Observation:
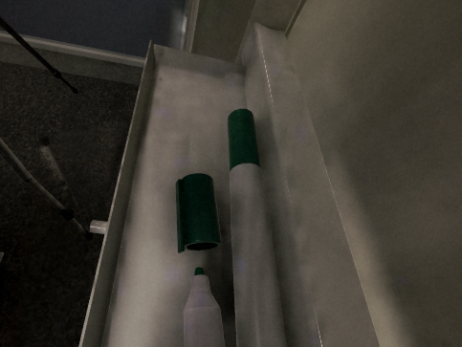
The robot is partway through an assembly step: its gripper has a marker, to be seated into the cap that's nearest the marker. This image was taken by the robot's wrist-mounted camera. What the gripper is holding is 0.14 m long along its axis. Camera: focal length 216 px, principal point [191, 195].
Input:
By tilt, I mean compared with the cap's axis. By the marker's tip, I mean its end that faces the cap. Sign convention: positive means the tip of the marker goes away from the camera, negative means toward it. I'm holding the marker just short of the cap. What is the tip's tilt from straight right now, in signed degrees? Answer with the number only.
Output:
11
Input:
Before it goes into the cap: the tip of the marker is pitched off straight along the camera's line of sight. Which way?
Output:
Away from the lens
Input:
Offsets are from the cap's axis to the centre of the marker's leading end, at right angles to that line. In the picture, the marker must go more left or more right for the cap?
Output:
More right
